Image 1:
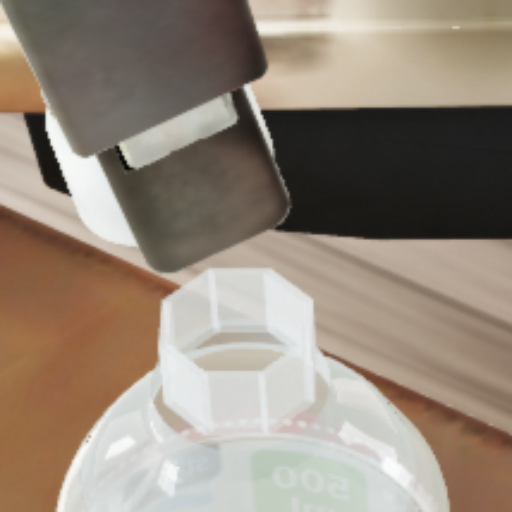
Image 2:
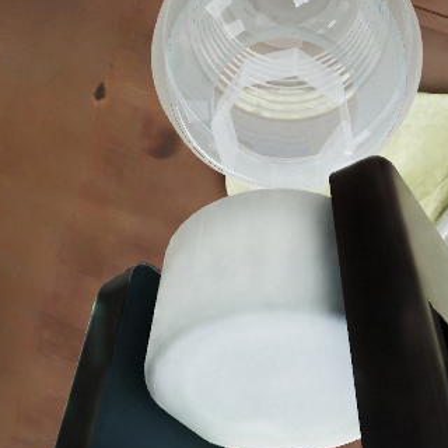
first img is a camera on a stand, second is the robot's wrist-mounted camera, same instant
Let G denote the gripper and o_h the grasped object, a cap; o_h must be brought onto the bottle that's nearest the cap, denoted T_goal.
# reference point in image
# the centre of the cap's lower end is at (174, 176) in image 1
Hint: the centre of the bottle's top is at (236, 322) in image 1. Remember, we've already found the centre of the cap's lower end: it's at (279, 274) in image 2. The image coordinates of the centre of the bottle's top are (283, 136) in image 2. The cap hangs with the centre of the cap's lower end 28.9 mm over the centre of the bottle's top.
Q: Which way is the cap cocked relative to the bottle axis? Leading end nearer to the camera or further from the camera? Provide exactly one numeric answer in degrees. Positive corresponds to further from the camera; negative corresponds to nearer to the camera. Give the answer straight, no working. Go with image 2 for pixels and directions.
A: -13

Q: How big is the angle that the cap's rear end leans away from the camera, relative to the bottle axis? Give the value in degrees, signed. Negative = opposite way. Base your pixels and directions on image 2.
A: 13
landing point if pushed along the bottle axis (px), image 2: (282, 177)
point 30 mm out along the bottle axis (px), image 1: (225, 179)

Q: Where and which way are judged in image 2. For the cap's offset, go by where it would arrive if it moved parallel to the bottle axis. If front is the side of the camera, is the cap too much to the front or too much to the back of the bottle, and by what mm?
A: Too much to the back, 7.7 mm.

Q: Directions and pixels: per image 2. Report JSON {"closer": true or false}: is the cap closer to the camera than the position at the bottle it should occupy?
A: {"closer": false}

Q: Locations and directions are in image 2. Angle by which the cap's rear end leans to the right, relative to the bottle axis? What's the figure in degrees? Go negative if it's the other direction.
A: 1
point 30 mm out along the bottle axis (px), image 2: (280, 227)
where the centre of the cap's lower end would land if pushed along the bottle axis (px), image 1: (187, 314)
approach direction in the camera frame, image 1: [0.07, 0.71, 0.70]

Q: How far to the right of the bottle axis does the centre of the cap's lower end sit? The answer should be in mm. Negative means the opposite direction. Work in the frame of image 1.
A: -7.3
